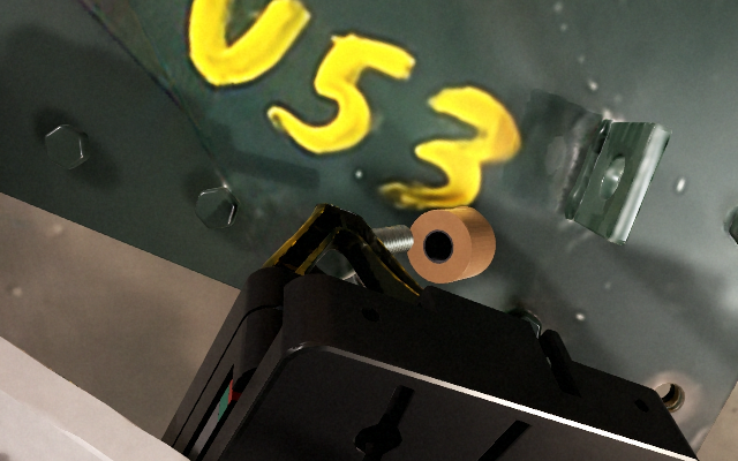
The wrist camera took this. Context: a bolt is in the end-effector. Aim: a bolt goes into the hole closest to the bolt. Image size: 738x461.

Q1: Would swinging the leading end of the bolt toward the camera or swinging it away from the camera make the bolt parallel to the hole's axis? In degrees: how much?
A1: away, 5°

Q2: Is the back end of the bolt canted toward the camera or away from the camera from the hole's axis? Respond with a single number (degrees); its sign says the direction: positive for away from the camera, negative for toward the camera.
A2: 5

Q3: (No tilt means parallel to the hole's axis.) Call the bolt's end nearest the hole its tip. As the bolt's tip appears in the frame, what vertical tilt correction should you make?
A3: Tip tilted down

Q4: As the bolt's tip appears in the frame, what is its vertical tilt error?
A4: Tip tilted up

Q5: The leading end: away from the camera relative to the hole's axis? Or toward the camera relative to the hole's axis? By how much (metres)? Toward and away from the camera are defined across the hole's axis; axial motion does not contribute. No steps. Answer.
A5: toward, 0.0017 m

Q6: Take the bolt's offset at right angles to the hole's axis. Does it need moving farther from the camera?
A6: Yes.

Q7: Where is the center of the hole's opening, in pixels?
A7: (438, 246)

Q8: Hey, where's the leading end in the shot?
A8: (403, 238)

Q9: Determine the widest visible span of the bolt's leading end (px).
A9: 28 px

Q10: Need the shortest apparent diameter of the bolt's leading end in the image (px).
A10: 23 px

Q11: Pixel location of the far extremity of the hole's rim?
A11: (424, 248)

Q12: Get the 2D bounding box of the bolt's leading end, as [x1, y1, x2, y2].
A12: [391, 224, 414, 252]

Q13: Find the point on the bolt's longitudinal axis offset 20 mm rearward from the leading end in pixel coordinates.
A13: (365, 245)

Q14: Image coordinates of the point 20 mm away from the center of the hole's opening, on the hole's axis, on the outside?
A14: (411, 250)

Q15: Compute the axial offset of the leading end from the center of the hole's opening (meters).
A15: 0.0272 m

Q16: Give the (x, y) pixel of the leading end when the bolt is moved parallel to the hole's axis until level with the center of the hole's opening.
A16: (440, 234)

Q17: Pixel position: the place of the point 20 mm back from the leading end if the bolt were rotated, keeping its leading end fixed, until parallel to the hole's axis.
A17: (369, 241)
